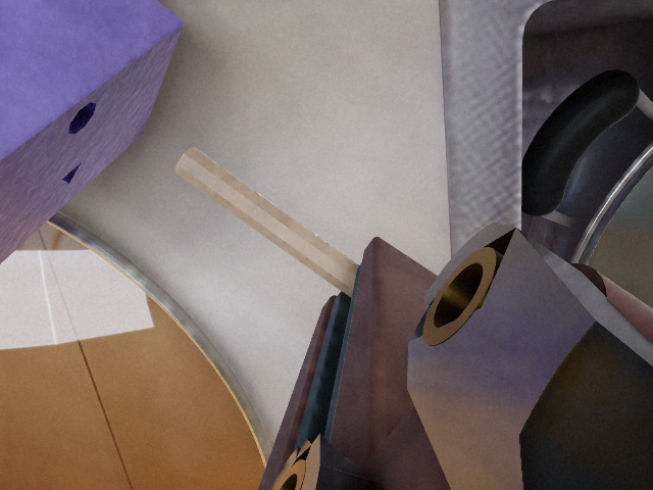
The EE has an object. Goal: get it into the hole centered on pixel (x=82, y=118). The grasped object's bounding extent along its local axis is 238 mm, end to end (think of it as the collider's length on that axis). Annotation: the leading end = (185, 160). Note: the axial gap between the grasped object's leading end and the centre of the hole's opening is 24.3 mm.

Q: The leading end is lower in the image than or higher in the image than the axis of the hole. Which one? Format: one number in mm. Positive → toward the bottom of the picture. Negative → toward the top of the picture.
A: -5.7
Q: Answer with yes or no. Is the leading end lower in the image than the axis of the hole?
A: No
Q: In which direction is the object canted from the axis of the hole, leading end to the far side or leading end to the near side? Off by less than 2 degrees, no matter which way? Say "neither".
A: Far side
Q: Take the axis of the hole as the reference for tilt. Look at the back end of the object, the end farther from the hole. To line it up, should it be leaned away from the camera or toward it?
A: Away
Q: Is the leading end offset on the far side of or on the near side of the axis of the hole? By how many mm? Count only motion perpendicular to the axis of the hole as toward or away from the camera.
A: 12.8 mm to the near side
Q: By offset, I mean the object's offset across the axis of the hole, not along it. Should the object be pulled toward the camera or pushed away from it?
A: pushed
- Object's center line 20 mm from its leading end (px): (265, 217)
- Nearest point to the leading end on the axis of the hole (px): (176, 186)
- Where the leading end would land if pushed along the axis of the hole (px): (80, 82)
